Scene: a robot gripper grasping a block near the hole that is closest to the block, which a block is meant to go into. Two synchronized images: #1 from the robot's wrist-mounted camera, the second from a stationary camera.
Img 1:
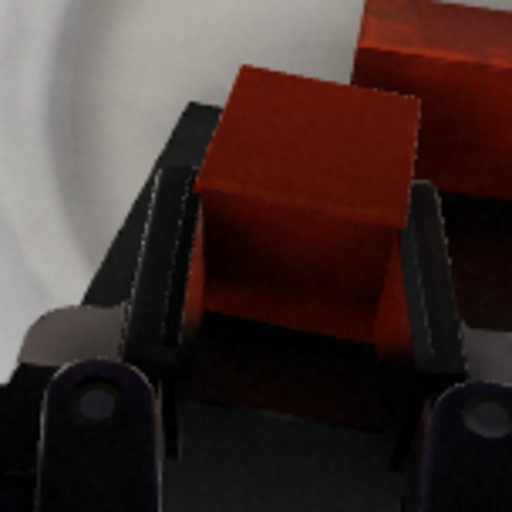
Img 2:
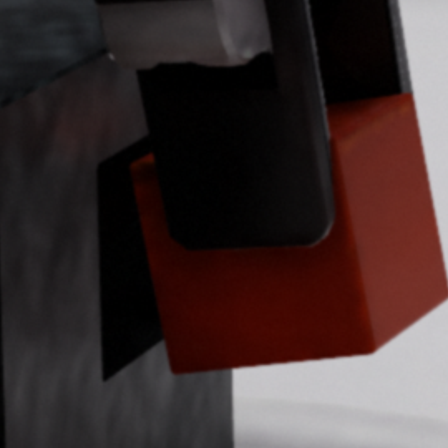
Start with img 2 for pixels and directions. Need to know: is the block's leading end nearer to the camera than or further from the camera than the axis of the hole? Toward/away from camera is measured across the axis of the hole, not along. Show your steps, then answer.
Img 2: leading end at (193, 243), hole at (144, 245)
Img 1: leading end at (297, 261), hole at (283, 289)
Let g be the gap along the axis, d the offset away from img 2's camera, and s the offset downward in img 2
s ≈ -0.8 mm
In img 2 it looks 6.4 mm out along the axis: 0.93 g + 0.37 d = 6.4
In img 1 it looks 1.8 mm across the axis (right is positive): -0.93 d + 0.36 s = 1.8
Solving: g = 7.8 mm, d = -2.2 mm
So: nearer
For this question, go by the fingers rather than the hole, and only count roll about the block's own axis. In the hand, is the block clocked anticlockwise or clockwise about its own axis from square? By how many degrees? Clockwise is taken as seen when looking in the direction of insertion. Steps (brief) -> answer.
Across its leading end, its midline runs from (173, 139) to (214, 347)
Square in the fingers, that would run from (166, 144) to (220, 341)
So it's rolled about 9° clockwise
So: clockwise, 9°
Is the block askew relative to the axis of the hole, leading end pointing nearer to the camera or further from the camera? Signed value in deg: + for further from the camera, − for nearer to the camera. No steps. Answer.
5
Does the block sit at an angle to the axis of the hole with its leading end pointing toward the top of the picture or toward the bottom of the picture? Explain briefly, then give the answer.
Leading end at (193, 243)
20 mm back along its center line: (334, 227)
If it were straight, that would be at (338, 255)
The difference has a component of 27.7 px toward the top of the picture
At about 7.82 px/mm, that's 27.7 / 7.82 = 3.5 mm
Its tail end leans asin(3.5 / 20) = 10° that way, so its leading end points toward the bottom of the picture
So: down
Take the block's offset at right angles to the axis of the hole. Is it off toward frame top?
Yes
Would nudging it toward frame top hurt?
Yes
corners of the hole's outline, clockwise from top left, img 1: (215, 225), (376, 252), (362, 362), (175, 328)
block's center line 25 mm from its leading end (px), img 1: (313, 155)
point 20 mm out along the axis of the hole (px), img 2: (287, 257)
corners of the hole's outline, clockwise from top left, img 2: (96, 164), (184, 113), (188, 321), (102, 383)
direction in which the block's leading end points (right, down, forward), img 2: [-0.91, 0.12, 0.40]
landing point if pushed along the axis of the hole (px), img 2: (138, 239)
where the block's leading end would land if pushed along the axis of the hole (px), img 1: (293, 296)
